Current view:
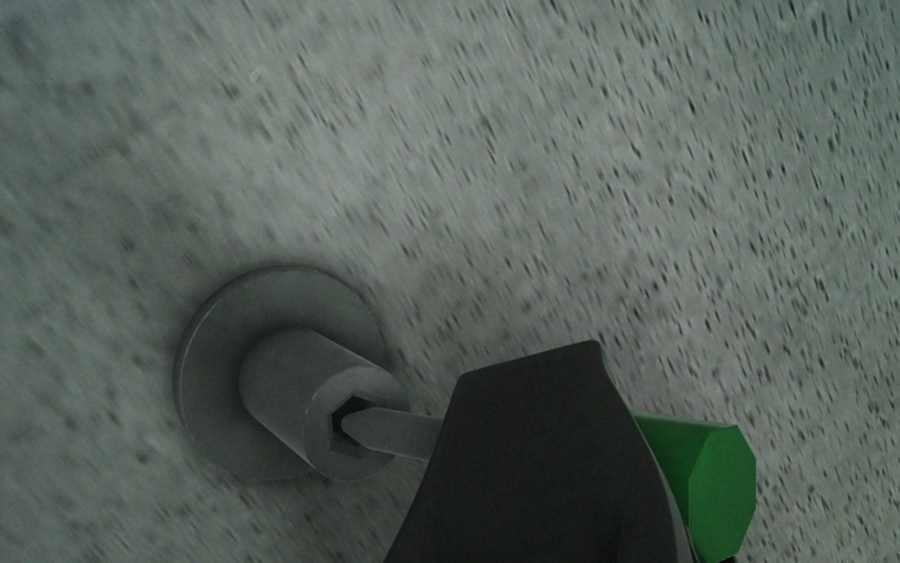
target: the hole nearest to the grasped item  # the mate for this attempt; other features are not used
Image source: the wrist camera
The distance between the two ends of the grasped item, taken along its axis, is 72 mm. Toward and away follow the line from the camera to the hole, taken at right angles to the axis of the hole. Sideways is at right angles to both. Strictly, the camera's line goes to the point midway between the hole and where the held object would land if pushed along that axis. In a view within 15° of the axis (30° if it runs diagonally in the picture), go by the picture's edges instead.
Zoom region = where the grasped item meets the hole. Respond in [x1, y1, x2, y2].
[220, 300, 470, 550]
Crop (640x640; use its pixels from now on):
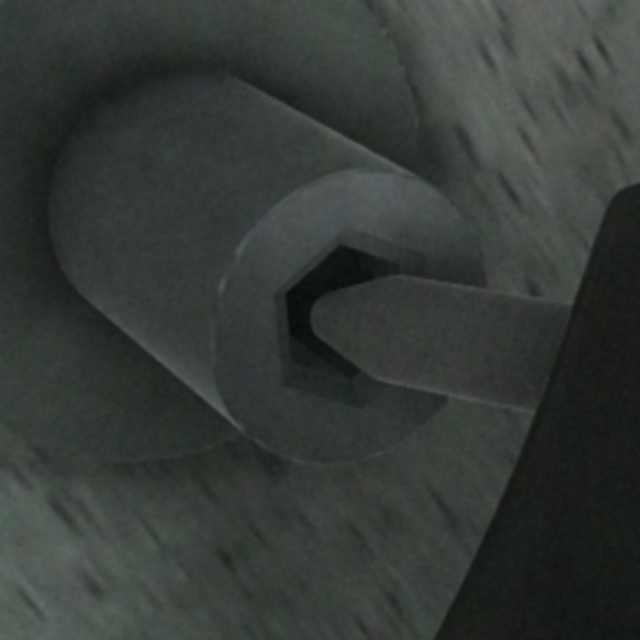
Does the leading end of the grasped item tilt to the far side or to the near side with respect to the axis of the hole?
Near side
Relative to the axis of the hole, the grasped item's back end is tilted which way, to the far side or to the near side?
Far side
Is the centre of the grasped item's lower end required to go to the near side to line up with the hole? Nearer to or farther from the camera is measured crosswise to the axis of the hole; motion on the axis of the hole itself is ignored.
No
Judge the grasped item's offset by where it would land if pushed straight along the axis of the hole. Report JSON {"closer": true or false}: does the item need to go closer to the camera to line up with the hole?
{"closer": false}
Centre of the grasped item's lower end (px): [325, 315]
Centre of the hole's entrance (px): [355, 319]
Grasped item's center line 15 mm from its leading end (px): [474, 343]
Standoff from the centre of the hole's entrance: 6.1 mm
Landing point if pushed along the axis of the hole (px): [288, 289]
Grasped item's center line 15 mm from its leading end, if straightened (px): [428, 386]
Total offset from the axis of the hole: 6.0 mm
